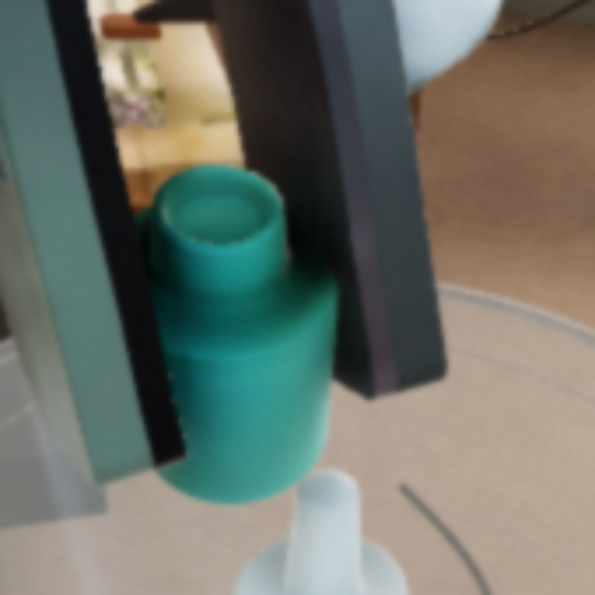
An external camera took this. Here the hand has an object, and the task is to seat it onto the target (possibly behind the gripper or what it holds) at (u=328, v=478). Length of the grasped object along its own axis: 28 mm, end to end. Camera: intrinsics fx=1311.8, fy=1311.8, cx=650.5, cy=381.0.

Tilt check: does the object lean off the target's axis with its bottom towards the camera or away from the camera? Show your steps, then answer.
Bottom at (234, 427)
20 mm back along its center line: (223, 274)
If it were straight, that would be at (234, 242)
The difference has a component of 27.7 px towards the camera
At about 6.31 px/mm, that's 27.7 / 6.31 = 4.4 mm
Its top leans asin(4.4 / 20) = 13° that way, so its bottom points away from the camera
Answer: away
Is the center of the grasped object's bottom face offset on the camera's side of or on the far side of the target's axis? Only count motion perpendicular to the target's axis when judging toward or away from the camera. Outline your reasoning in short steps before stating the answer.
Bottom at (234, 427), target at (328, 478)
Gap along the axis ≈ 7.9 mm
Pushed straight on, it lands at (233, 492)
Its miss has a component of 15.0 px towards the camera
Scale that way ≈ 6.7 px/mm
Offset = 15.0 / 6.7 = 2.2 mm
Answer: camera's side
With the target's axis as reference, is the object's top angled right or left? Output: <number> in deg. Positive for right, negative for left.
-2
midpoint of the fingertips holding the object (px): (242, 398)
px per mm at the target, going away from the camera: 6.5
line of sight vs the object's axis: 39°
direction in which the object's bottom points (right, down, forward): [-0.19, 0.65, 0.73]
